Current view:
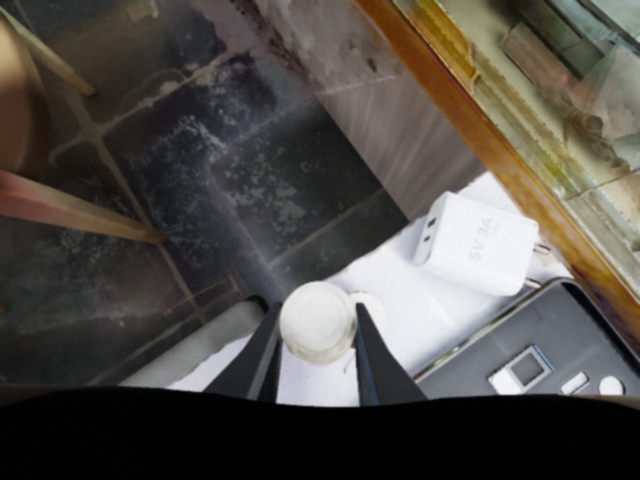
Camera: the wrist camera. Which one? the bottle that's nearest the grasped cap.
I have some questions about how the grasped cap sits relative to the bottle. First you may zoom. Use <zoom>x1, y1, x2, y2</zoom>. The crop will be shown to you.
<zoom>210, 180, 460, 430</zoom>
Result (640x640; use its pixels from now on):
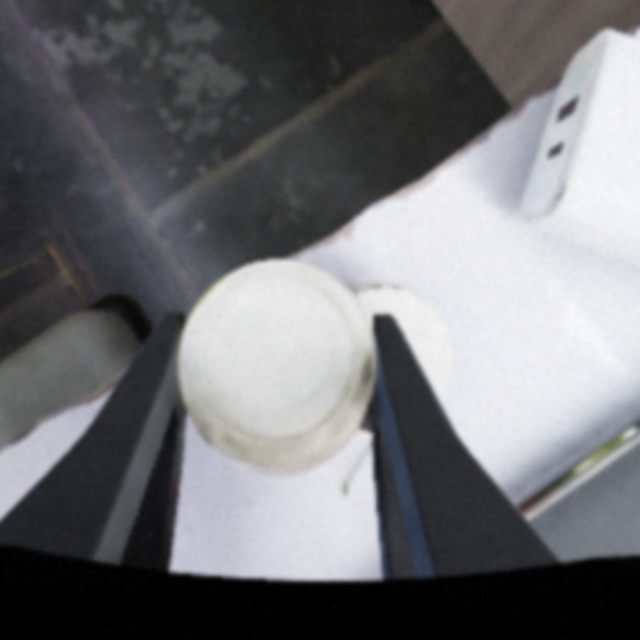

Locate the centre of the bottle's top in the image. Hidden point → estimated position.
(383,359)

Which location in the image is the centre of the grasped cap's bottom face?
(278,374)

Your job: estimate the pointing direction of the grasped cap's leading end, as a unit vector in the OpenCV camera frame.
[0.03, 0.43, 0.90]

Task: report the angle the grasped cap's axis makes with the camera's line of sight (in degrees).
11

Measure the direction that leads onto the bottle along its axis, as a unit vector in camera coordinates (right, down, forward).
[0.02, 0.18, 0.98]

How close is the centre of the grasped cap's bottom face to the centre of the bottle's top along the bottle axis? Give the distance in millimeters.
Unclear from nearly end-on: probably 3 to 19 mm. A look from the side would help.

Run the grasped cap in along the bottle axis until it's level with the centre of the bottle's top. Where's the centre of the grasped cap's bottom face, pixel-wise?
(279,372)

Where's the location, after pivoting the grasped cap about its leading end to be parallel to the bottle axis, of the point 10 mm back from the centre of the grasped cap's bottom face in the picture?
(277,379)

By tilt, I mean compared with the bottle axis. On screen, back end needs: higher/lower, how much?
Lower, 15°

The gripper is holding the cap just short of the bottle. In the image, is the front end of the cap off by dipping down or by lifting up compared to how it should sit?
down

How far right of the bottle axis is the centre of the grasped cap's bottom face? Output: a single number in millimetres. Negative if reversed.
-18.2

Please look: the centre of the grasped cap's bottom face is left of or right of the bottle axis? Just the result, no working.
Left

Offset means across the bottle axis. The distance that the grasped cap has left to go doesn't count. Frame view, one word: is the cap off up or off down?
down

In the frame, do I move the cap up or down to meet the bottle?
up
